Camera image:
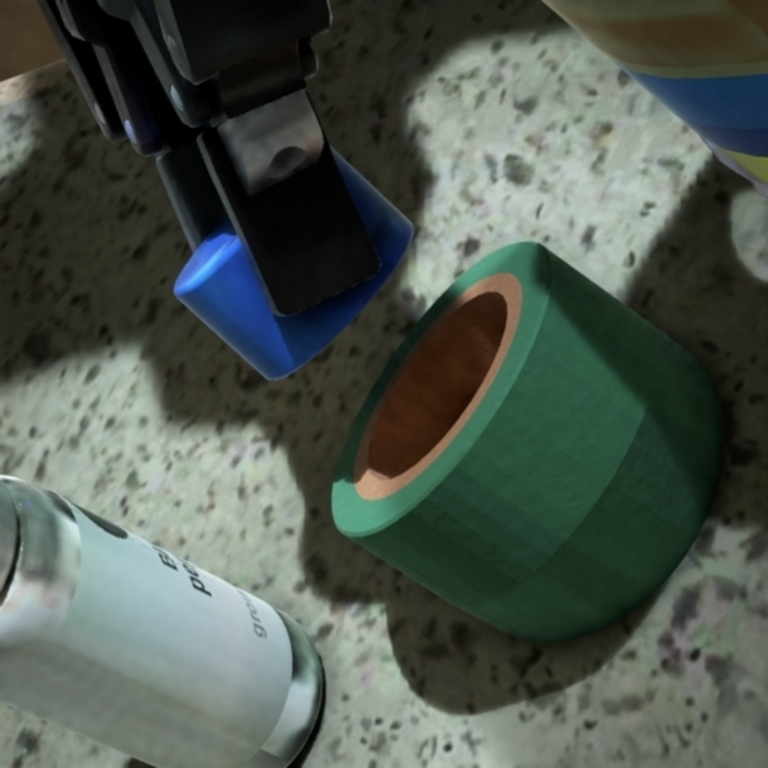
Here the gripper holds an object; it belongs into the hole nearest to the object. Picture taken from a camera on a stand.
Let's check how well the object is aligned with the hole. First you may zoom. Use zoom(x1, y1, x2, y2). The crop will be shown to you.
zoom(170, 150, 600, 580)
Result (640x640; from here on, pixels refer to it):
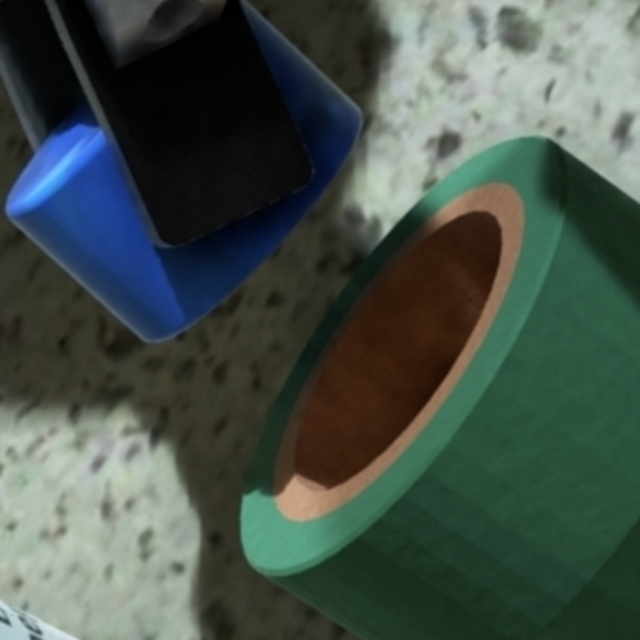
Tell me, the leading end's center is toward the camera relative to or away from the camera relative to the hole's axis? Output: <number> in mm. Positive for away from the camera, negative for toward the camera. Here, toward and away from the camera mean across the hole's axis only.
16.0
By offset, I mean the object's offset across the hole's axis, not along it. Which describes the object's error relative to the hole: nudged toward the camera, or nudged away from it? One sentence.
It's nudged away from the camera.
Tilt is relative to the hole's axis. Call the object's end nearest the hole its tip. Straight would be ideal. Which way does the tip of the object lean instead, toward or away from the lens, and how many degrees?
Toward the lens, 4.8°
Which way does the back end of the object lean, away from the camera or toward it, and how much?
Away from the camera, 4.8 degrees.
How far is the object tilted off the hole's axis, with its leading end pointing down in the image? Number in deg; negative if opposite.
8.0
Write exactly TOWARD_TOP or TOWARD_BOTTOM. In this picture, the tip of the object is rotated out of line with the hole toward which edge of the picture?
TOWARD_BOTTOM
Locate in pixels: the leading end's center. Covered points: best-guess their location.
(257, 229)
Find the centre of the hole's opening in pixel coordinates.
(396, 349)
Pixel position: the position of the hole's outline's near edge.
(442, 382)
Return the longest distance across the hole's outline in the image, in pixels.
332 px
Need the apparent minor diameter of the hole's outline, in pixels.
108 px
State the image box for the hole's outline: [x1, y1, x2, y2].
[294, 210, 502, 492]
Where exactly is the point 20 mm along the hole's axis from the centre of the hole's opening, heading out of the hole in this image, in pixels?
(274, 266)
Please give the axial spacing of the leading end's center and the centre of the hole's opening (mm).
20.0 mm
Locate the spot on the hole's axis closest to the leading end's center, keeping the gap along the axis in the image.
(274, 266)
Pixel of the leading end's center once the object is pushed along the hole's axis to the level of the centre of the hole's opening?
(375, 310)
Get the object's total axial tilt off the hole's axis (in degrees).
9.3 deg
